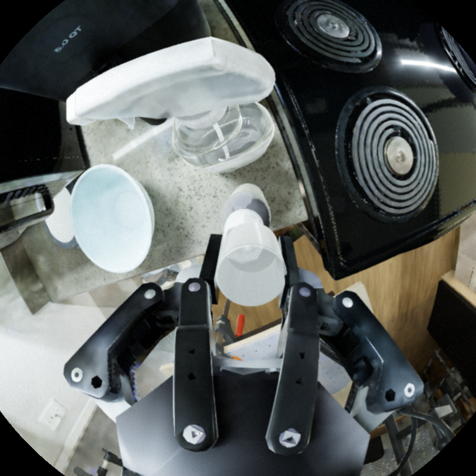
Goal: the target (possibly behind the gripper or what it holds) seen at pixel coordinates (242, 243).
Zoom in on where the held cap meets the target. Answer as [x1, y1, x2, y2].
[200, 200, 310, 310]
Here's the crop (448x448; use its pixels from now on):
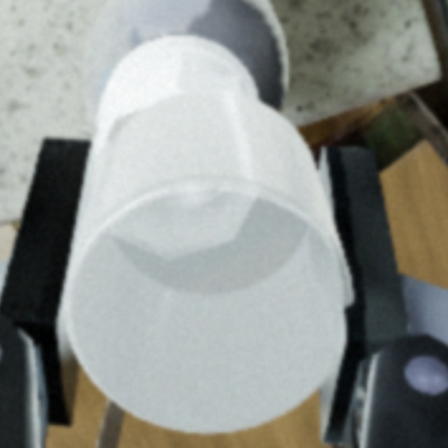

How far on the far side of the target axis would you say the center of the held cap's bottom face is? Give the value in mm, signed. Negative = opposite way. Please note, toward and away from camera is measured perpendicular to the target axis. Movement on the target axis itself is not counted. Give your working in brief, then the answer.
Leading end at [208, 199], target at [172, 178]
Gap along the axis ≈ 4.4 mm
Pushed straight on, it lands at [208, 189]
Its miss has a component of 8.6 px away from the camera
Scale that way ≈ 5.67 px/mm
Offset = 8.6 / 5.67 = 1.5 mm
Answer: 1.5

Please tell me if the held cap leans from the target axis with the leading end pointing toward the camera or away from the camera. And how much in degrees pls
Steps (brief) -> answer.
If it were straight, the held cap would be seen about 22° from end-on
It's seen about 19° from end-on
Its back end leans 22 - 19 = 3° toward the camera, so its leading end points away from the camera
Answer: 3° away

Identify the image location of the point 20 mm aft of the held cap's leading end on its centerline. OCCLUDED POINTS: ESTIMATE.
[208, 247]

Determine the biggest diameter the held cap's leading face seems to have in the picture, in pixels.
223

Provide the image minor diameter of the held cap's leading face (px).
209

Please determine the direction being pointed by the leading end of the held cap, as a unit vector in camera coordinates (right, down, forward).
[0.07, -0.28, 0.96]

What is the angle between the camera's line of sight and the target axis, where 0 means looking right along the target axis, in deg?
21

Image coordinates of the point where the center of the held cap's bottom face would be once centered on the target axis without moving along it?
[171, 188]

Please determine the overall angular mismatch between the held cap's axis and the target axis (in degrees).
3
